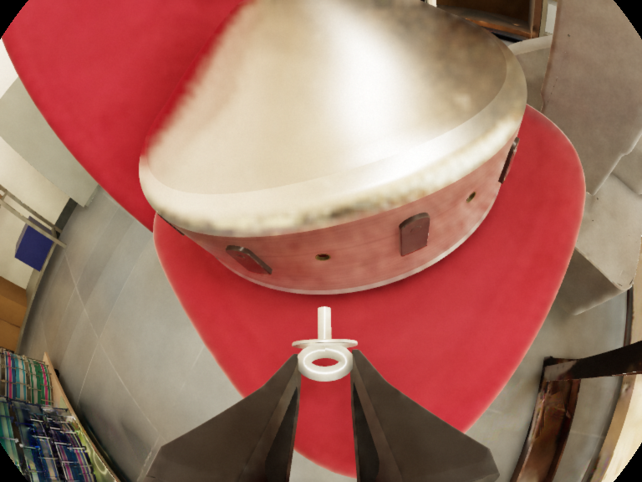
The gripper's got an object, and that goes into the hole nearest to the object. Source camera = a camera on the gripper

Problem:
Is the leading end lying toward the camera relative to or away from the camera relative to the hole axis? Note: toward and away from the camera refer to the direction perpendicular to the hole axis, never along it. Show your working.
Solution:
Leading end at (324, 308), hole at (323, 257)
Gap along the axis ≈ 27.6 mm
Pushed straight in, it lands at (322, 251)
Its miss has a component of 6.6 px toward the camera
Scale that way ≈ 0.88 px/mm
Offset = 6.6 / 0.88 = 7.5 mm
So: toward

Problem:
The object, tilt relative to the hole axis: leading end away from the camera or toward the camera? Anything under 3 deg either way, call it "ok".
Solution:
ok
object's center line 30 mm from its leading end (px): (325, 377)
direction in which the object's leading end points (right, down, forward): [-0.02, -0.88, 0.48]
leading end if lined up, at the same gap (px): (324, 312)
